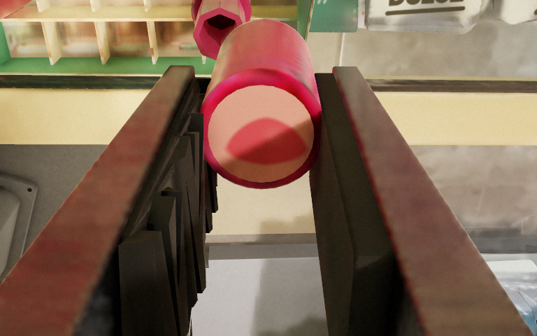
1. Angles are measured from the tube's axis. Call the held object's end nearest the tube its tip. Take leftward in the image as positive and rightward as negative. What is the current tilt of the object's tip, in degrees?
-4.4°

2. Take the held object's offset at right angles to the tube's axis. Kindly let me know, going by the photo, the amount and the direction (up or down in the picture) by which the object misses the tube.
Up, 2.9 mm

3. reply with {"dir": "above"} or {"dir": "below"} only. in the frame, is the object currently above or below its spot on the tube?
{"dir": "above"}

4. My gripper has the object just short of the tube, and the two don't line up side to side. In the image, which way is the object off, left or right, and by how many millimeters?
Right, 8.4 mm

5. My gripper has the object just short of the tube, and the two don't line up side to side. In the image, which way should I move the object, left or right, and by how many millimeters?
Left, 8.4 mm
